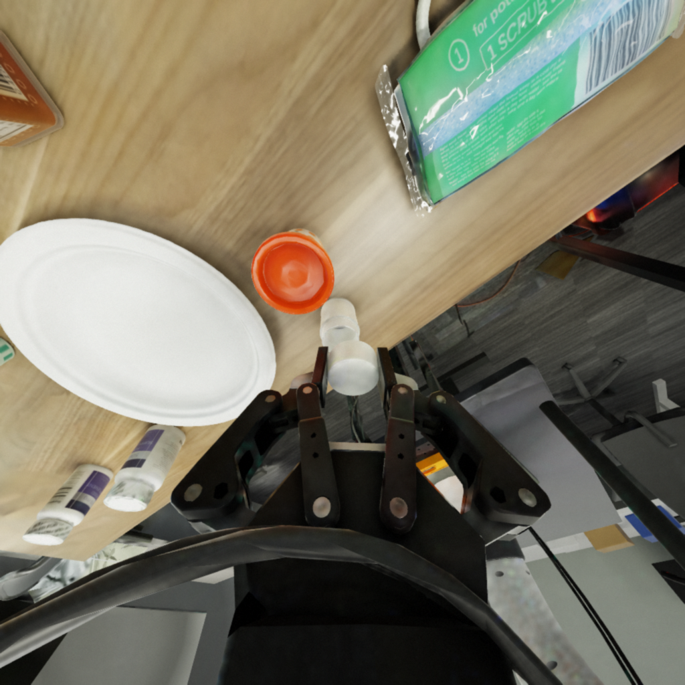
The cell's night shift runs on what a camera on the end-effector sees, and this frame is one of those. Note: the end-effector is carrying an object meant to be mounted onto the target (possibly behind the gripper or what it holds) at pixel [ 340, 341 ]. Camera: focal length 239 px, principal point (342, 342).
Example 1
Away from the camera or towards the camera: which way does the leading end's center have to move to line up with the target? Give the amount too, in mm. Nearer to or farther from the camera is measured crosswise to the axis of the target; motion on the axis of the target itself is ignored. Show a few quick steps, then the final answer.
Leading end at (352, 358), target at (340, 341)
Gap along the axis ≈ 26.3 mm
Pushed straight on, it lands at (349, 337)
Its miss has a component of 2.8 px towards the camera
Scale that way ≈ 1.04 px/mm
Offset = 2.8 / 1.04 = 2.7 mm
So: 2.7 mm away

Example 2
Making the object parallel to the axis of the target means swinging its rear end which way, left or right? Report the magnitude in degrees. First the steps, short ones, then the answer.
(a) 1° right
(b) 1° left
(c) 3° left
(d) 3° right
Leading end at (352, 358)
20 mm back along its center line: (353, 379)
If it were straight, that would be at (355, 379)
The difference has a component of 2.0 px left
At about 1.6 px/mm, that's 2.0 / 1.6 = 1.2 mm
Its rear end leans asin(1.2 / 20) = 3° that way, so its leading end points right
So: d
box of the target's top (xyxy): [321, 325, 359, 356]
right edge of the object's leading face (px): (376, 357)
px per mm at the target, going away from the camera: 1.0
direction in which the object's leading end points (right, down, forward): [0.01, -0.60, 0.80]
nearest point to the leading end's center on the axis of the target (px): (342, 362)
